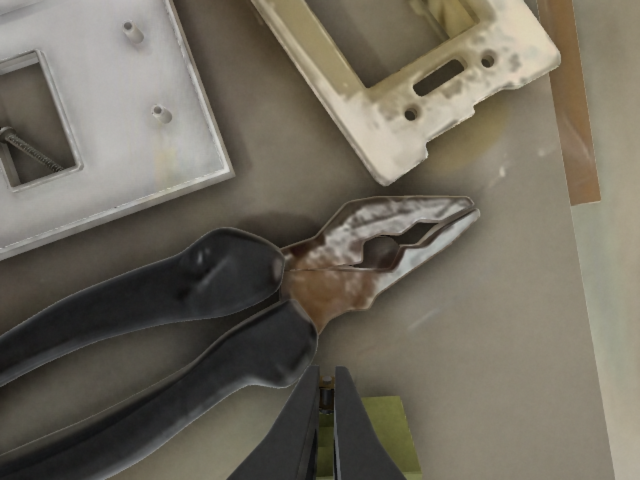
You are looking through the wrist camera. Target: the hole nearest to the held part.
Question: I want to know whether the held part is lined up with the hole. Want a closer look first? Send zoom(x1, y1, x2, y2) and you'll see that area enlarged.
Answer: zoom(250, 340, 390, 480)
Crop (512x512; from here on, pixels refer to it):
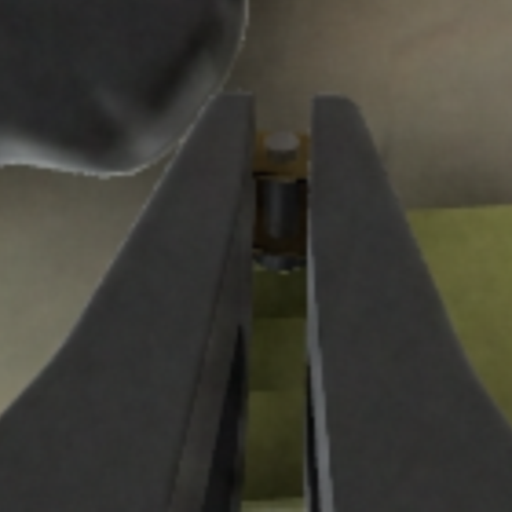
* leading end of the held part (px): [282, 261]
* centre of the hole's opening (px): [285, 326]
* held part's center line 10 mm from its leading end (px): [281, 143]
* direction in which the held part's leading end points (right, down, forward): [0.01, 0.98, 0.22]
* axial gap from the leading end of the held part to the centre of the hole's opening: 11 mm
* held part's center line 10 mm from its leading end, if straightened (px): [281, 165]
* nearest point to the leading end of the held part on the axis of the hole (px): [284, 226]
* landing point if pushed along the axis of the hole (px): [284, 362]

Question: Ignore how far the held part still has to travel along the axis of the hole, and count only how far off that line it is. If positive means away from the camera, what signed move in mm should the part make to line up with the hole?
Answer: +3 mm

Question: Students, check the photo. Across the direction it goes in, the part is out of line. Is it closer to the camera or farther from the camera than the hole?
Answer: Closer

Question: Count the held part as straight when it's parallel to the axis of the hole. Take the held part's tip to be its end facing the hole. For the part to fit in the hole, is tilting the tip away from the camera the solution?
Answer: Yes

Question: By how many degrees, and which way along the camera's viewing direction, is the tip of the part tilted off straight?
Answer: 13° toward the camera

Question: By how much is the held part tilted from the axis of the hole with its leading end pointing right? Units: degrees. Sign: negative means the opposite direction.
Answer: 0
